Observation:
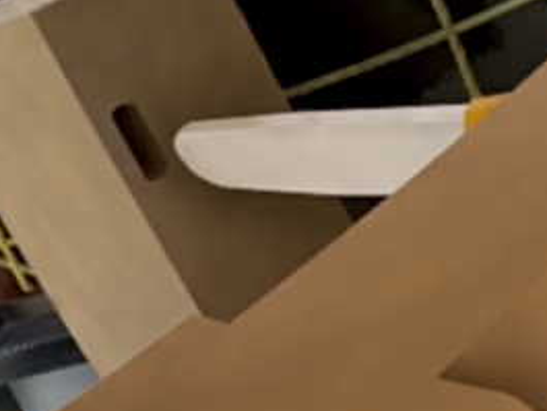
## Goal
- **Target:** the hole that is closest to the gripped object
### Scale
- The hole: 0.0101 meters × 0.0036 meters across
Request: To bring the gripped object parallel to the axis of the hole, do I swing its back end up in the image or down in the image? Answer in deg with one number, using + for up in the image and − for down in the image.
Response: 1
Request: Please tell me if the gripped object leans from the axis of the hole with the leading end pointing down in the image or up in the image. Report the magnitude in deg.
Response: 1° up
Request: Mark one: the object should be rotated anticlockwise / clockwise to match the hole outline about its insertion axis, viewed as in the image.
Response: clockwise
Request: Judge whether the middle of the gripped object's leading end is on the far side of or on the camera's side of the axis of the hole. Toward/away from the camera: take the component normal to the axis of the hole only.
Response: far side
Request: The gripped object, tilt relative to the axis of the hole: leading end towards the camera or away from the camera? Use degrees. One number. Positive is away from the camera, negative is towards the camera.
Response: 3
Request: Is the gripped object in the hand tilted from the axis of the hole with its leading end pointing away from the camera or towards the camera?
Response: away
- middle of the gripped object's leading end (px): (188, 154)
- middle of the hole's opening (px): (140, 141)
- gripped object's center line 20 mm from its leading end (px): (279, 152)
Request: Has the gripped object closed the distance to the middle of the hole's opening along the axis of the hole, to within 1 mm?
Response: no
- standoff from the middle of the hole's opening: 5.7 mm
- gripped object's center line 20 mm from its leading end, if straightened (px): (288, 148)
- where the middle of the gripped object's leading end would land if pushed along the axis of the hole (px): (164, 155)
